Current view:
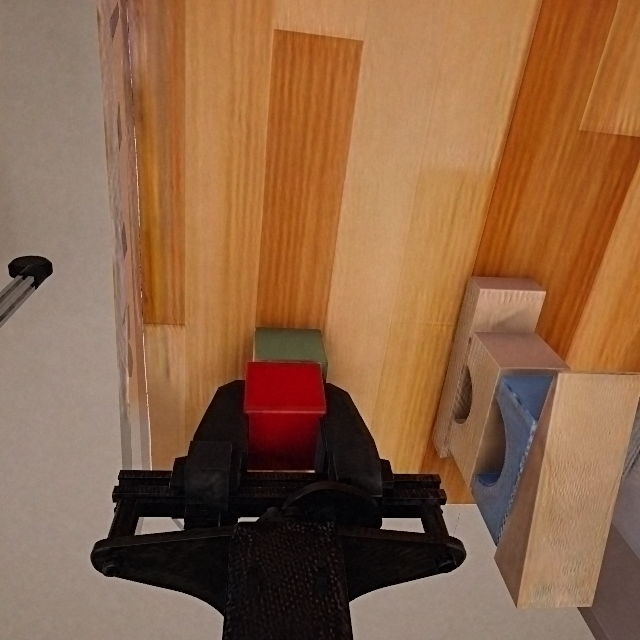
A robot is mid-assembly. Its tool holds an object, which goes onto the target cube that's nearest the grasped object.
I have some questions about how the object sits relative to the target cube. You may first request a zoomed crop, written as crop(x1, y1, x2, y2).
crop(200, 300, 350, 450)
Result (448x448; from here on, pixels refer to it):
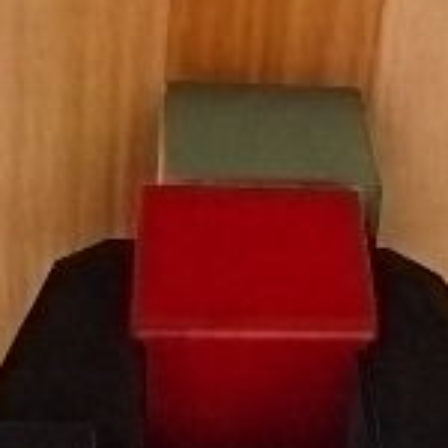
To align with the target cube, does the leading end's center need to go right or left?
Right
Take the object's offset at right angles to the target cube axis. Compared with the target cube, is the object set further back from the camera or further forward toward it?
Further forward
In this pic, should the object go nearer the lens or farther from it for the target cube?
Farther
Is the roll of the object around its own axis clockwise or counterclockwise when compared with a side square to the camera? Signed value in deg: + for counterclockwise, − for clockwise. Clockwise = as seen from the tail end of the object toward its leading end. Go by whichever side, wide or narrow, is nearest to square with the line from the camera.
-4
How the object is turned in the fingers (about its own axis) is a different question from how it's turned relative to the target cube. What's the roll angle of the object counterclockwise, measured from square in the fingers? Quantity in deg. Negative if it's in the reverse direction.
0
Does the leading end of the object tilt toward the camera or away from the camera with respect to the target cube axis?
Toward
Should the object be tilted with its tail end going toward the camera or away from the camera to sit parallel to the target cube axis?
Toward
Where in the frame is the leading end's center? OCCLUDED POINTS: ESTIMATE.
(244, 273)
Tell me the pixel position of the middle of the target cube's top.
(266, 277)
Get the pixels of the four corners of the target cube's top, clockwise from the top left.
(160, 178), (385, 184), (363, 369), (151, 367)
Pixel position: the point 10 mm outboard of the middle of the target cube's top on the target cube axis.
(270, 322)
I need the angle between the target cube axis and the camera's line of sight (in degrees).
35 degrees
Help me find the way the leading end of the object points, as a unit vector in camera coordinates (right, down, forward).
[-0.08, -0.51, 0.86]
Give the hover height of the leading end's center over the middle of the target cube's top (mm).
1.9 mm
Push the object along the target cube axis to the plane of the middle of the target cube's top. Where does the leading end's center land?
(244, 265)
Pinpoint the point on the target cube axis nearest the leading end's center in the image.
(266, 286)
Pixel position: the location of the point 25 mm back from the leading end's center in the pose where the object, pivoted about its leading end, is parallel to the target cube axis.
(253, 393)
